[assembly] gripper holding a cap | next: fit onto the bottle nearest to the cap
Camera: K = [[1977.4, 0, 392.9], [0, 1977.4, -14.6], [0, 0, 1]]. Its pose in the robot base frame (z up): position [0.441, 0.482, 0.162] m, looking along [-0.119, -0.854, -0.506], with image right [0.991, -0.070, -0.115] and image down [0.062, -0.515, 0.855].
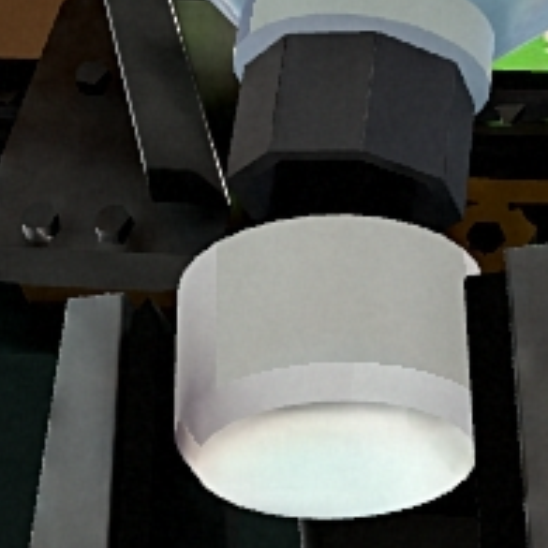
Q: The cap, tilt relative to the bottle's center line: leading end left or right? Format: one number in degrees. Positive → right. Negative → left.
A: -8
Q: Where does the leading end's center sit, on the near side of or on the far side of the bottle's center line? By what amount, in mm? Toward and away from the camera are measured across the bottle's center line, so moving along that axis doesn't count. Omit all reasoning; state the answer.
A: 4.8 mm to the far side
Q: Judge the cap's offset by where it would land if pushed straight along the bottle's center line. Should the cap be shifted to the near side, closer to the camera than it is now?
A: Yes
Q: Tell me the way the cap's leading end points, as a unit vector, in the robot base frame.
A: [-0.17, -0.11, -0.98]
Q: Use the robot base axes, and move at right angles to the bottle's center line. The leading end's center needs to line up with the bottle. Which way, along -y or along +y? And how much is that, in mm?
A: 4.8 mm +y
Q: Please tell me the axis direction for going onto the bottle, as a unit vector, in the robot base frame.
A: [0.00, 0.00, -1.00]
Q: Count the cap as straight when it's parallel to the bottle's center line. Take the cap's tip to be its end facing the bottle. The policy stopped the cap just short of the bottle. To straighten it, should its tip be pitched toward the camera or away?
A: Its tip should be pitched toward the camera.
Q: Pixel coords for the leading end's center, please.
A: (331, 293)
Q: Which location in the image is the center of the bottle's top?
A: (344, 200)
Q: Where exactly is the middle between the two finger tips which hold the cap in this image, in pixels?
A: (345, 362)
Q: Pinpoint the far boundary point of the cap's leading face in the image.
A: (324, 363)
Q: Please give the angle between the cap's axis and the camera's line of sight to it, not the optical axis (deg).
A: 61
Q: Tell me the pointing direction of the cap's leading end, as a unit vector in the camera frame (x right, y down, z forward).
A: [-0.04, -0.79, 0.61]
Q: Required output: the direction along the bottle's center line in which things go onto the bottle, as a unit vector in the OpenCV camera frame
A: [0.11, -0.85, 0.51]
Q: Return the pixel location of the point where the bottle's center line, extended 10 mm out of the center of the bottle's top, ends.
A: (325, 333)
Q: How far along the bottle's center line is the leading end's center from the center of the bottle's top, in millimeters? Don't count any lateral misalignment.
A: 5.2 mm
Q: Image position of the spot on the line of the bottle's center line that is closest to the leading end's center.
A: (334, 268)
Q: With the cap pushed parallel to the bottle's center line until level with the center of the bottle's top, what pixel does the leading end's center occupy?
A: (340, 227)
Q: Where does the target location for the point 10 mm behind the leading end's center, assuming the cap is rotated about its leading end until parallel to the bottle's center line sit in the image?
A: (312, 428)
